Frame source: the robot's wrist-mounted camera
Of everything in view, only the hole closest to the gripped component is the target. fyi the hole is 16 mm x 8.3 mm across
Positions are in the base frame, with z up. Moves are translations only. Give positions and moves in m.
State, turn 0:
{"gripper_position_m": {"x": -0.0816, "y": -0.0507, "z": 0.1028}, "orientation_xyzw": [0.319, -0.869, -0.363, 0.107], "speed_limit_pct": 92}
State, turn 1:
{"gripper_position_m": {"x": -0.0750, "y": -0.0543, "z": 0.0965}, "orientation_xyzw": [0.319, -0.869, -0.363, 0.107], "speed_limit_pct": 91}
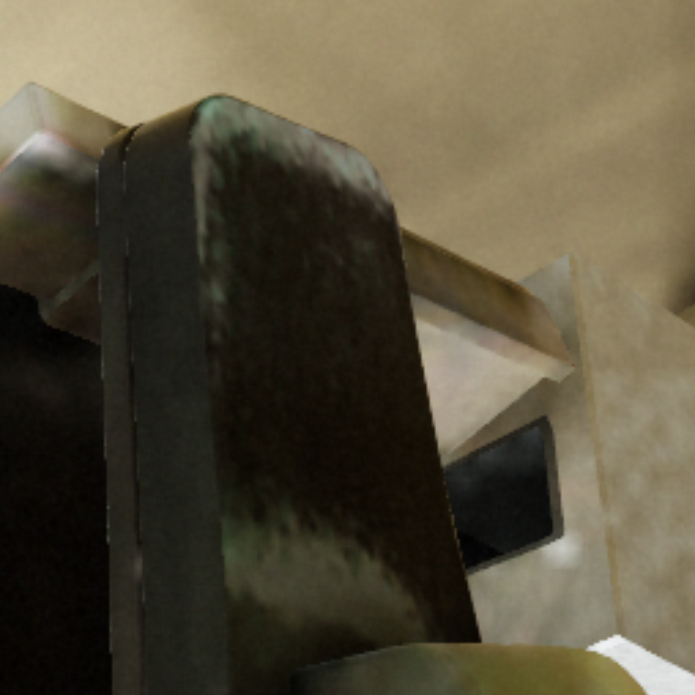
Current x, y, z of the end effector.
{"x": -0.0750, "y": -0.0543, "z": 0.0965}
